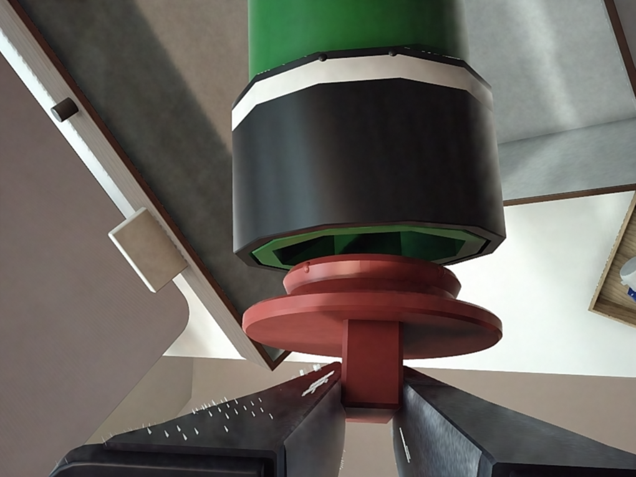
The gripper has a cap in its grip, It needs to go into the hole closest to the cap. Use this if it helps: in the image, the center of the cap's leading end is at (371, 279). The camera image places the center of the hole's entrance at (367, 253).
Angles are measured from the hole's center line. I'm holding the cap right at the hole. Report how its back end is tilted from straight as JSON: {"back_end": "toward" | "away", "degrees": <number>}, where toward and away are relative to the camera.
{"back_end": "toward", "degrees": 7}
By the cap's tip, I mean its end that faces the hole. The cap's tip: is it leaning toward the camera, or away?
away
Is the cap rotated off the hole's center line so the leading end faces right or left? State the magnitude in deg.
4 deg right
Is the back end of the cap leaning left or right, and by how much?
Left, 4°
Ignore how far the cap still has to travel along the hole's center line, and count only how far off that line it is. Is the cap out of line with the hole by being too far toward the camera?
No
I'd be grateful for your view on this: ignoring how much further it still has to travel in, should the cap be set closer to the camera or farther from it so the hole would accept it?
closer
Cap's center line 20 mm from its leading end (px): (369, 365)
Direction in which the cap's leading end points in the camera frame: [0.05, -0.94, 0.33]
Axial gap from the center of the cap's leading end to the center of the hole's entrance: 6 mm
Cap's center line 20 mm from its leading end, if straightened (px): (376, 366)
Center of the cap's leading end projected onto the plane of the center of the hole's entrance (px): (370, 255)
